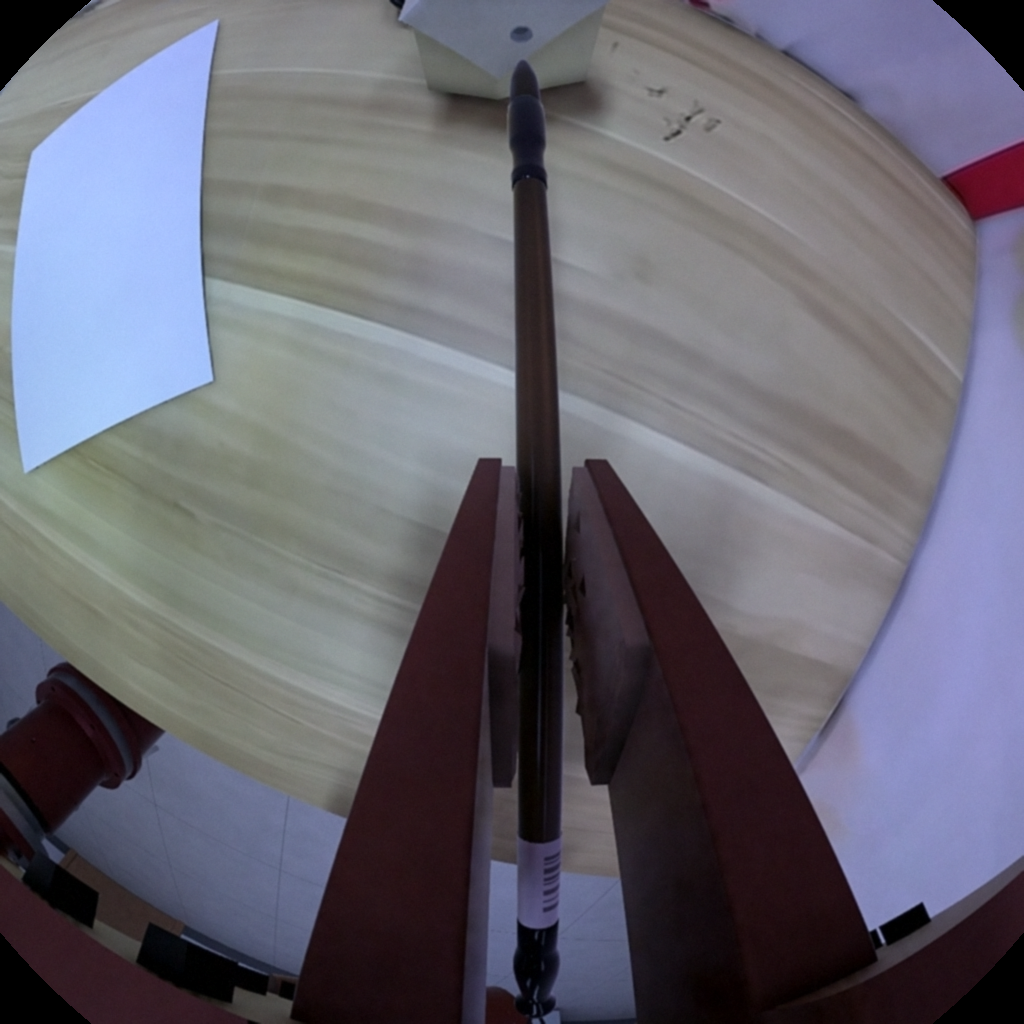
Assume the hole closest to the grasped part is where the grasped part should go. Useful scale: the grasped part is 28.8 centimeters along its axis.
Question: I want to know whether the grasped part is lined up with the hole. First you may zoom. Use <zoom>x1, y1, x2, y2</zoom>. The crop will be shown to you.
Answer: <zoom>460, 0, 580, 120</zoom>
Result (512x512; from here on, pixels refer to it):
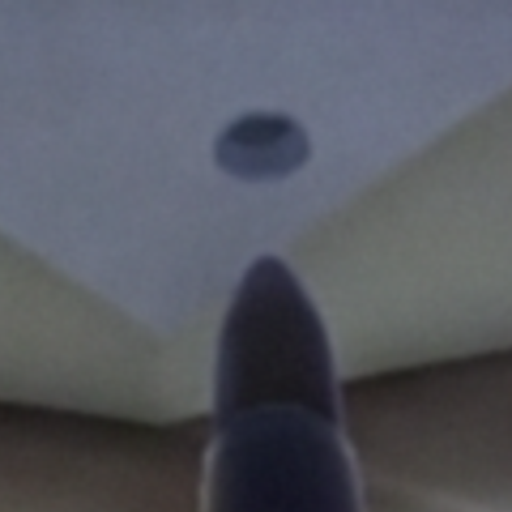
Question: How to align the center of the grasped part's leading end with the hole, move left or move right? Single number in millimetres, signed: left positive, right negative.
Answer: -1.0
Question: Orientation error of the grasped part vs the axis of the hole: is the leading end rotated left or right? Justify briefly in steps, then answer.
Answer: Leading end at x=268, y=254
30 mm back along its center line: x=277, y=422
If it were straight, that would be at x=296, y=428
The difference has a component of 17.8 px left
At about 15.0 px/mm, that's 17.8 / 15.0 = 1.2 mm
Its rear end leans asin(1.2 / 30) = 2° that way, so its leading end points right
=> right
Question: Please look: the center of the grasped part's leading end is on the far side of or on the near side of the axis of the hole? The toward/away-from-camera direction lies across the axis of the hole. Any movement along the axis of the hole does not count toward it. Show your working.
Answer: Leading end at x=268, y=254, hole at x=261, y=146
Gap along the axis ≈ 31.4 mm
Pushed straight in, it lands at x=244, y=122
Its miss has a component of 25.9 px to the near side
Scale that way ≈ 8.84 px/mm
Offset = 25.9 / 8.84 = 2.9 mm
=> near side
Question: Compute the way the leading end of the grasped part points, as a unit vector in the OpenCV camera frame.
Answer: [-0.01, -0.99, 0.14]
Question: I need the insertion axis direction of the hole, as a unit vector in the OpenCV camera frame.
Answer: [-0.05, -0.99, 0.12]
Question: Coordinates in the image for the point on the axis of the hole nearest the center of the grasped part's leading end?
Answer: x=286, y=281
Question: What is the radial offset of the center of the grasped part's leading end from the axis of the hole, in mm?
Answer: 3.1 mm
